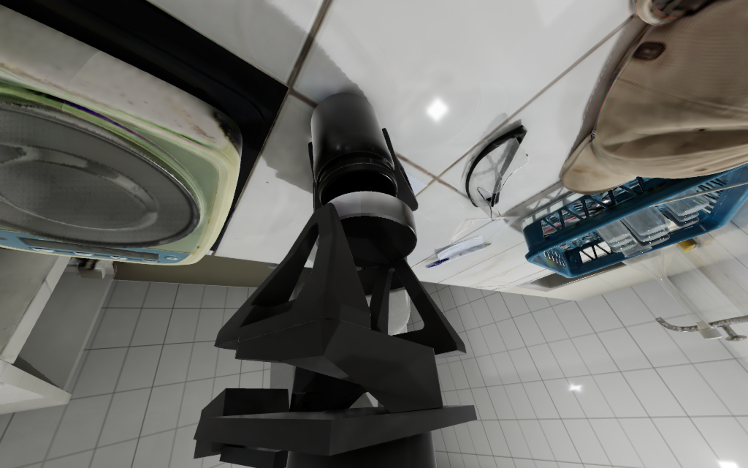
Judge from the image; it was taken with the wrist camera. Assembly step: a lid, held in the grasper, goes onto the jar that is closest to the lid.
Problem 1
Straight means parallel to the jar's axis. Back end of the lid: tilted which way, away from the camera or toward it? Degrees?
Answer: Toward the camera, 4.6°
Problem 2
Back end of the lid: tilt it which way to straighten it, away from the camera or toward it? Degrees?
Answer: Away from the camera, 4.6°
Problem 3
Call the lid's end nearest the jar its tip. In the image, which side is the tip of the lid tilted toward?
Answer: Right
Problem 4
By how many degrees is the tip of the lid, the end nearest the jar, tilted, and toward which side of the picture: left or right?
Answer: 9.9° to the right
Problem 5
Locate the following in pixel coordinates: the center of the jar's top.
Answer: (359,198)
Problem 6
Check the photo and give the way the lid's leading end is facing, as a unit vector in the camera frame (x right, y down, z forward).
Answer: [-0.01, -0.82, 0.57]
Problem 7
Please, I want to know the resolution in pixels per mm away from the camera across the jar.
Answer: 0.9
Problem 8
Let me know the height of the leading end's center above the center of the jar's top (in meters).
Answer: 0.0261 m
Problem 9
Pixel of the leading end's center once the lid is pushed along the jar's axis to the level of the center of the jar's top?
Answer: (360,196)
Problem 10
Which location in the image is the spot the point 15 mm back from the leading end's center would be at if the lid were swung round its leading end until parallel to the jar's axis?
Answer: (370,243)
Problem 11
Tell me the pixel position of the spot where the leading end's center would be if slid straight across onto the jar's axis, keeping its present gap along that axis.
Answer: (365,227)
